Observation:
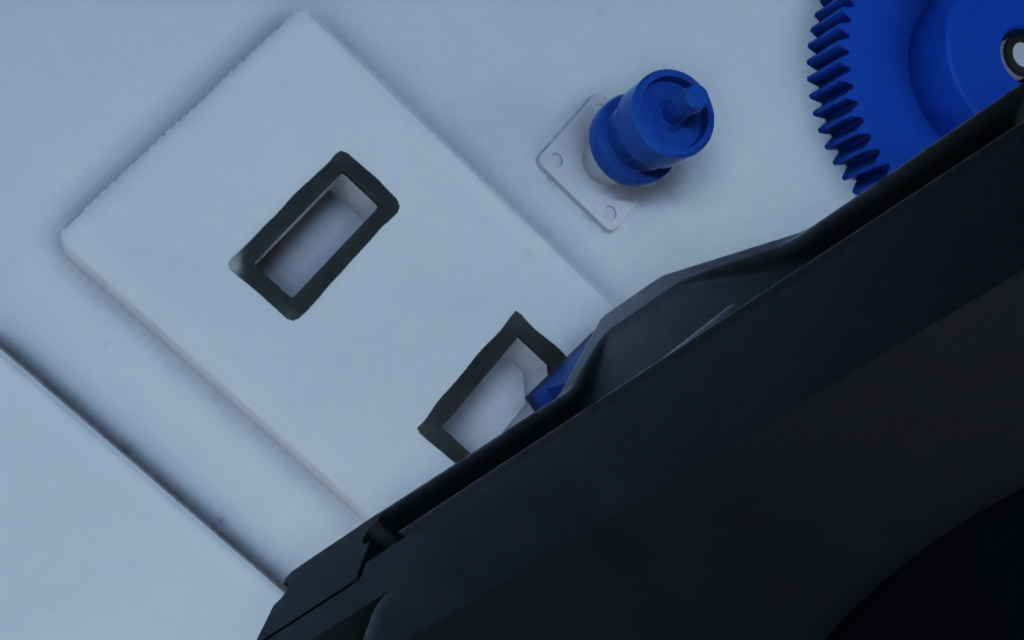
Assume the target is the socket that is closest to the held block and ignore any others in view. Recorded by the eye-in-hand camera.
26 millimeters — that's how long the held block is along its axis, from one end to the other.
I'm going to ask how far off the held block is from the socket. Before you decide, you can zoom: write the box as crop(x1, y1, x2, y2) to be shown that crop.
crop(400, 200, 770, 570)
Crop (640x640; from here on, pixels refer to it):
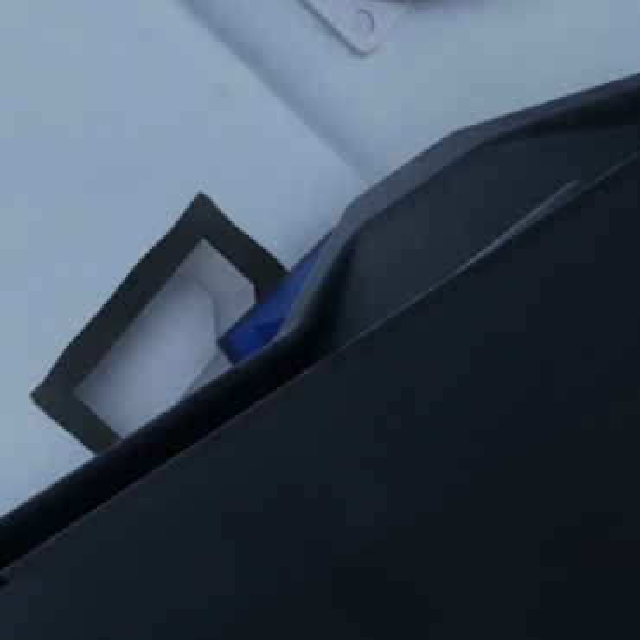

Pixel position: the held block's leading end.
(302, 318)

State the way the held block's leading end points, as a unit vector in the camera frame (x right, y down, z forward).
[-0.52, 0.16, 0.84]

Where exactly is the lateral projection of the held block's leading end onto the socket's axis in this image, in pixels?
(197, 348)

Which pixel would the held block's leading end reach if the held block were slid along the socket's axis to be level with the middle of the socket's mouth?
(284, 323)

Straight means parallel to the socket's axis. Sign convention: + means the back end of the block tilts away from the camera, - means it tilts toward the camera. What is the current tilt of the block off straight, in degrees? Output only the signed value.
+11

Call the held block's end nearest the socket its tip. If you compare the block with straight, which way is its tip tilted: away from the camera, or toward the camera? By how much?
Toward the camera, 11 degrees

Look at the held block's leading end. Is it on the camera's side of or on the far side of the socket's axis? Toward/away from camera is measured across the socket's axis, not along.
Far side

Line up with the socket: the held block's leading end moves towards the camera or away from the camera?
Towards
